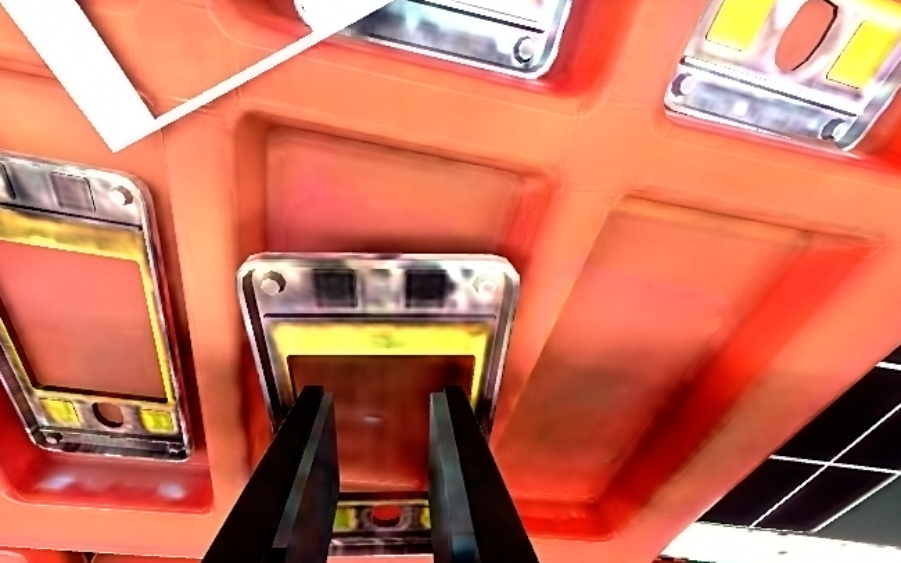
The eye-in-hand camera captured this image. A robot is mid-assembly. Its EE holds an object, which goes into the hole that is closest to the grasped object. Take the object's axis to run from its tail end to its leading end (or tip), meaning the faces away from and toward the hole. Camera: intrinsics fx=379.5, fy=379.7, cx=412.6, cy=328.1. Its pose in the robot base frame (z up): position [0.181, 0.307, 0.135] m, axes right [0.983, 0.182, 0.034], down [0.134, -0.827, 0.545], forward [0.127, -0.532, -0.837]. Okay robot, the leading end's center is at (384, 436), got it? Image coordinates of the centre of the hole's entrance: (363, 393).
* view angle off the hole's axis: 43 degrees
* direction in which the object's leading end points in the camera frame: [-0.03, -0.55, 0.84]
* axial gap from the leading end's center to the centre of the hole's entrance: 14.7 mm
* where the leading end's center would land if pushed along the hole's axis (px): (386, 394)
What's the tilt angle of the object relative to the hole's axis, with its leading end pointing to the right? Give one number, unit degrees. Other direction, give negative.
0
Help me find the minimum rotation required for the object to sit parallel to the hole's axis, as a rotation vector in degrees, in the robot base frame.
[0, 0, 0]
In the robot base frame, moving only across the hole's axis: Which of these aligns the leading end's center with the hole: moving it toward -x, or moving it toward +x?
-x
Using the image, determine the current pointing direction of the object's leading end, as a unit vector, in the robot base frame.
[0.00, 0.00, -1.00]
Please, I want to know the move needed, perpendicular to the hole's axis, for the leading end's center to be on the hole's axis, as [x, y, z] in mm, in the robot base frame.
[-6.1, -0.4, 0.0]
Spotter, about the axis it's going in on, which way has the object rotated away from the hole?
Counterclockwise
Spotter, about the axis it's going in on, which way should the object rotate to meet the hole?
Clockwise
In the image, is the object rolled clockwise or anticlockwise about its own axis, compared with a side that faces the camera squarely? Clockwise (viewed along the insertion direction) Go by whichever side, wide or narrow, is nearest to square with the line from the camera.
anticlockwise
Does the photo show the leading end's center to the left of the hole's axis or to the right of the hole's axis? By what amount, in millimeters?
right, 6.1 mm
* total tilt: 0 degrees
